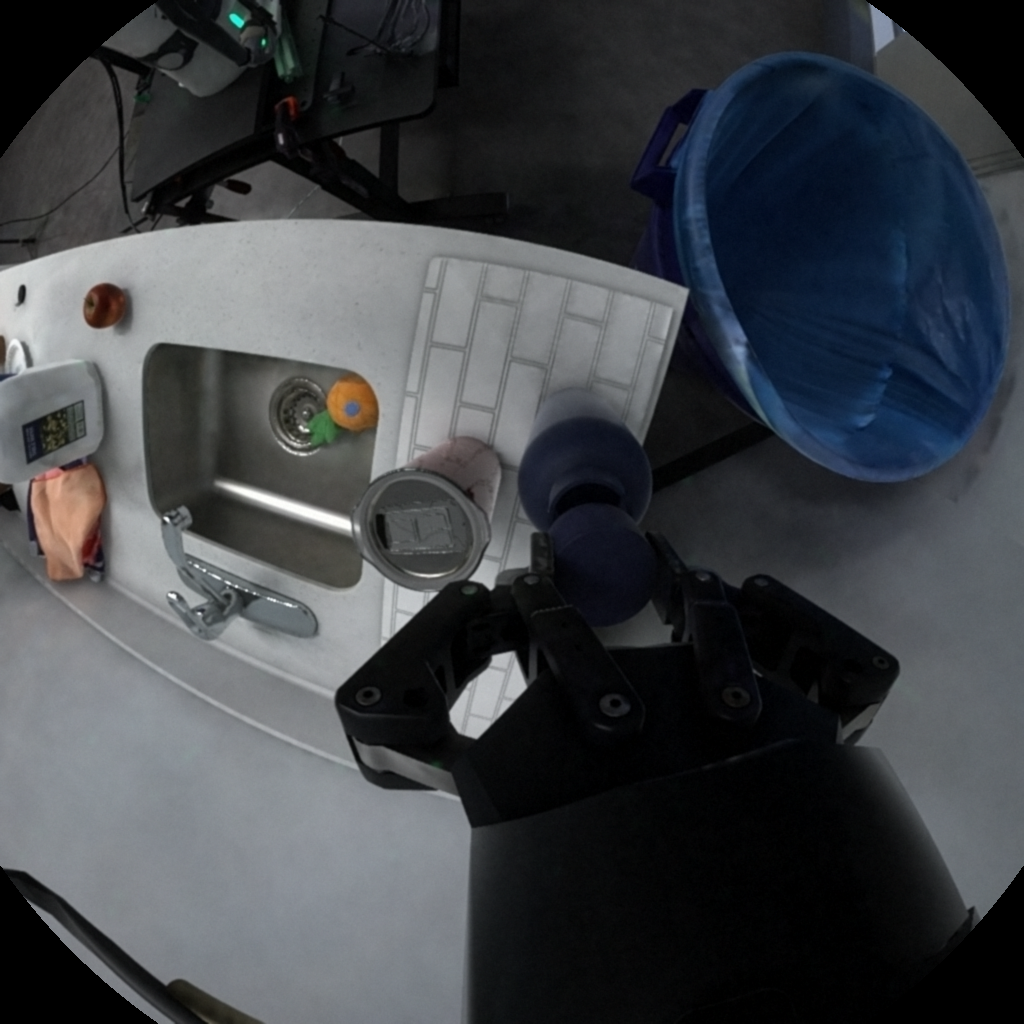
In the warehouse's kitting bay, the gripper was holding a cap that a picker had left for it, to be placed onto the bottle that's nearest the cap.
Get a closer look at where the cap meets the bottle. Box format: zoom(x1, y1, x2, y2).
zoom(530, 460, 710, 640)
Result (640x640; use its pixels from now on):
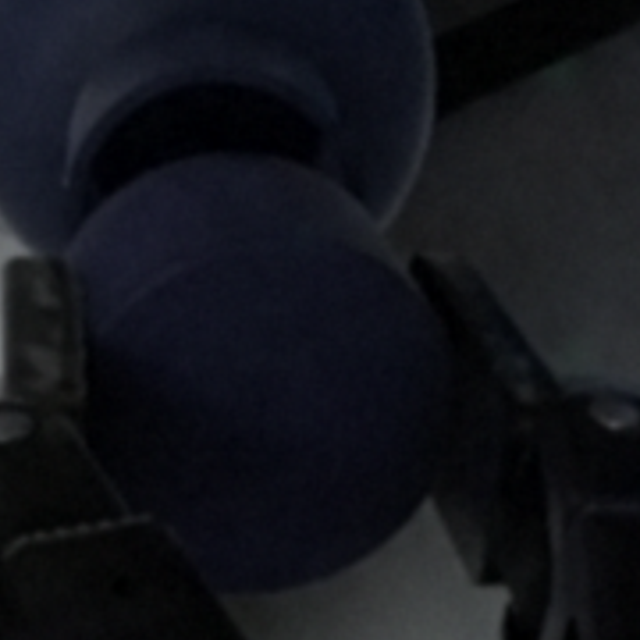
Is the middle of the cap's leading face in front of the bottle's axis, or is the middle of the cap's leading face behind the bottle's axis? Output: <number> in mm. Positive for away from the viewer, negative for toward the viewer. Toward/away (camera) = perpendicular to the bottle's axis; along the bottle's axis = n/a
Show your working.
Leading end at [223, 320], bottle at [214, 210]
Gap along the axis ≈ 9.0 mm
Pushed straight on, it lands at [219, 286]
Its miss has a component of 76.7 px away from the viewer
Scale that way ≈ 7.45 px/mm
Offset = 76.7 / 7.45 = 10.3 mm
So: 10.3
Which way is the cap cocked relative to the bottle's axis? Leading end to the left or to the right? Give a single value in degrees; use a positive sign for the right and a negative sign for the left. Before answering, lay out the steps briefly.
Leading end at [223, 320]
20 mm back along its center line: [251, 398]
If it were straight, that would be at [234, 406]
The difference has a component of 18.0 px to the right
At about 9.38 px/mm, that's 18.0 / 9.38 = 1.9 mm
Its rear end leans asin(1.9 / 20) = 5° that way, so its leading end points to the left
So: -5
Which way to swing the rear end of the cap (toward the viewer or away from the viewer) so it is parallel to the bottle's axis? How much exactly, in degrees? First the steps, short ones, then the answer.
If it were straight, the cap would be seen about 27° from end-on
It's seen about 26° from end-on
Its rear end leans 27 - 26 = 1° toward the viewer, so its leading end points away from the viewer
So: Away, 1 degree
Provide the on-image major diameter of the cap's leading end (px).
357 px
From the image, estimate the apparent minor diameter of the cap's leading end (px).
319 px
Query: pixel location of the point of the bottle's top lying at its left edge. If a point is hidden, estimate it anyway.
[64, 231]
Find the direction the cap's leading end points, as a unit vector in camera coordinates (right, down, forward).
[0.02, -0.33, 0.94]
